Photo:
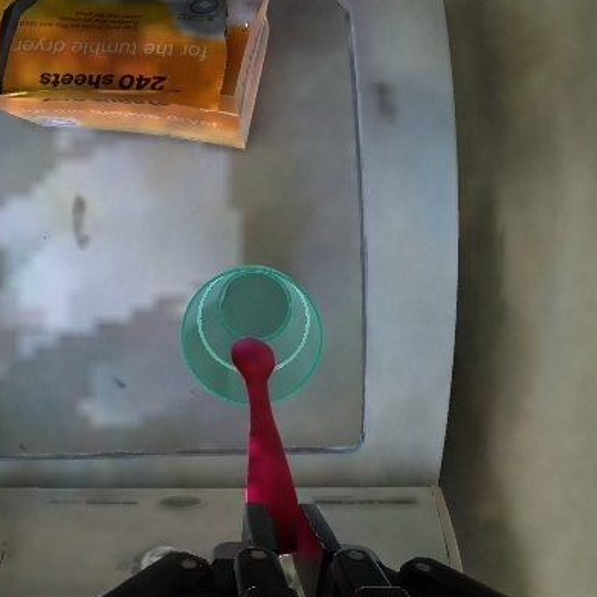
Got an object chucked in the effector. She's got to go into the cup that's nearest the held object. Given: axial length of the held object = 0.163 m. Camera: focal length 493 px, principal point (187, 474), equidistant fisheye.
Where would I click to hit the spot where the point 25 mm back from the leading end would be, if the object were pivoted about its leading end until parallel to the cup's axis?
(250, 348)
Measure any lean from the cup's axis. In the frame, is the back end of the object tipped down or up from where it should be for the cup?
down
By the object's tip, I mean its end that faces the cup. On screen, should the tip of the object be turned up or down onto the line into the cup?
down
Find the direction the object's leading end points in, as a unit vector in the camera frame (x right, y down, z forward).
[0.05, -0.67, 0.74]
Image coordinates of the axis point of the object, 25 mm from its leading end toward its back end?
(254, 358)
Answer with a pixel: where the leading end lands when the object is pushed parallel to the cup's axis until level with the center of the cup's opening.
(251, 338)
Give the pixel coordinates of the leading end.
(251, 338)
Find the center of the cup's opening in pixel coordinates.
(251, 338)
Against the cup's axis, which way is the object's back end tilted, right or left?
right
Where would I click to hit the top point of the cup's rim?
(254, 270)
